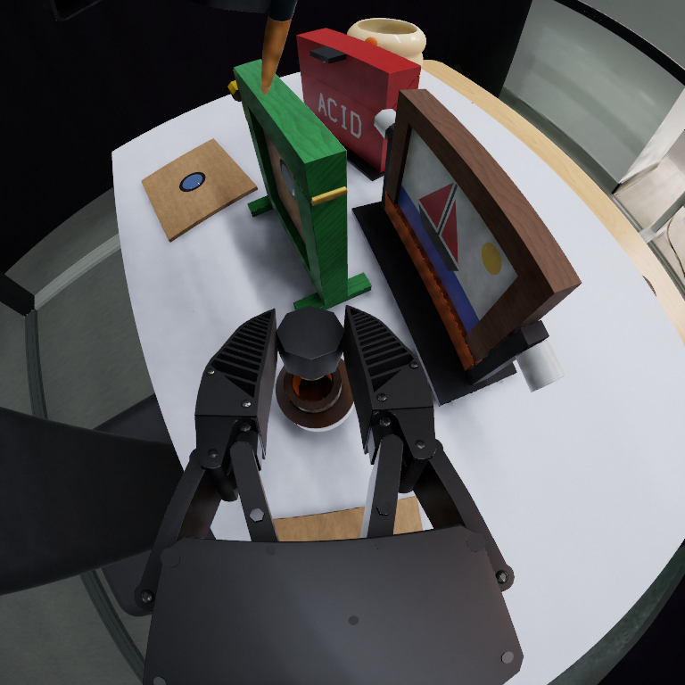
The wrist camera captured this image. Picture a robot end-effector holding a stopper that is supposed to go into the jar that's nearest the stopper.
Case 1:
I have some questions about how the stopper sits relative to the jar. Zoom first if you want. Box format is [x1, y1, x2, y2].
[240, 310, 360, 430]
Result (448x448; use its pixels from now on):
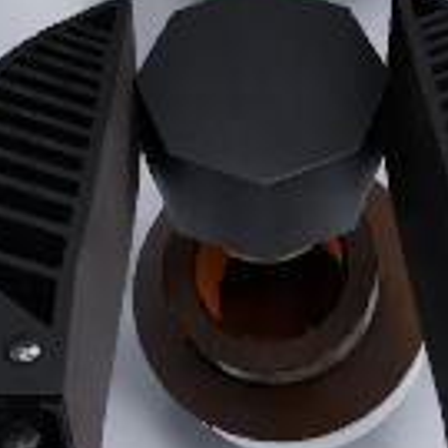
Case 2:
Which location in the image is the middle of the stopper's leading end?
[266, 205]
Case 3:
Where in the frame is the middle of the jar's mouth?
[268, 264]
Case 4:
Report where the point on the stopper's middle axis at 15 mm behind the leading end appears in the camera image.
[264, 143]
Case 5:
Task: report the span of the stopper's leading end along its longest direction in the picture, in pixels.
141 px
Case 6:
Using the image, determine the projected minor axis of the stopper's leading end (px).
118 px
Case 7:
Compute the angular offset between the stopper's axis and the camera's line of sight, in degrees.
33°
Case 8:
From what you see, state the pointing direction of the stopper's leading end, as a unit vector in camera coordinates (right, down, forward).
[-0.06, 0.60, 0.80]
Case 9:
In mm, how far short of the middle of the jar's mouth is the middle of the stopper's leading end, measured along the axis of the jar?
Unclear from nearly end-on: roughly 14 to 35 mm. A side view would settle it.
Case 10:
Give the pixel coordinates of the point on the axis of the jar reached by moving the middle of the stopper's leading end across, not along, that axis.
[253, 232]
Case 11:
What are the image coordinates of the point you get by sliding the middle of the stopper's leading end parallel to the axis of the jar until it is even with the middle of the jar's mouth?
[279, 239]
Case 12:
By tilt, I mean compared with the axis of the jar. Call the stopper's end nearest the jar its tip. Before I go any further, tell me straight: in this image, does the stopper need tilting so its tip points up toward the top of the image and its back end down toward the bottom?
Yes
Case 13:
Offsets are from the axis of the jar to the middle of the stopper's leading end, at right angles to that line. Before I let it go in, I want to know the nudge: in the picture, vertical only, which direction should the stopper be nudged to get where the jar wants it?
Down
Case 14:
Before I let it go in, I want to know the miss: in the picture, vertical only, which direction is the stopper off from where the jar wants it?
Up
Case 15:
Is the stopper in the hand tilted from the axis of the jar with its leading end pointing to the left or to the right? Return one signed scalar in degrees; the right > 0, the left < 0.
-4
